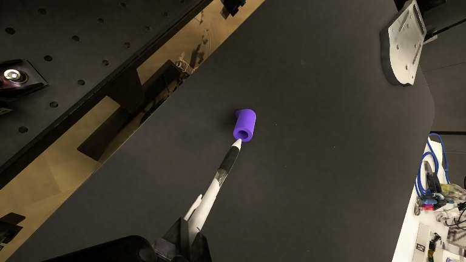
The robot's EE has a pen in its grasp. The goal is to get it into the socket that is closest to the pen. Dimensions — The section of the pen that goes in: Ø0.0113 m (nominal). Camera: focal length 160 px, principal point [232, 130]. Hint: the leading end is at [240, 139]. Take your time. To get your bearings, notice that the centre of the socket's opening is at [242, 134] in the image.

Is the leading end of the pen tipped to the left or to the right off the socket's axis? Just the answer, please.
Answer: Right
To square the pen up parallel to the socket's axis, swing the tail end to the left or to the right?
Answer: Right
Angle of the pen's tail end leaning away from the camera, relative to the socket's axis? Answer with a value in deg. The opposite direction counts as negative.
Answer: -4
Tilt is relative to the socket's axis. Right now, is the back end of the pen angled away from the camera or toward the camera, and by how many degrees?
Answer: Toward the camera, 4 degrees
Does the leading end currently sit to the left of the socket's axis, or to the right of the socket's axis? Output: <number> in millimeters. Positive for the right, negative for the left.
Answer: -1.3
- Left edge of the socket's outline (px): [237, 133]
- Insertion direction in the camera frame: [0.22, -0.63, 0.74]
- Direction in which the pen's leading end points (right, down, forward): [0.34, -0.53, 0.77]
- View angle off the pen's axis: 41°
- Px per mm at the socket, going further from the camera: 0.6
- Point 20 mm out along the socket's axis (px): [239, 146]
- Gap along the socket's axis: 7.3 mm
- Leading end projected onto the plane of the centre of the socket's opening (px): [241, 135]
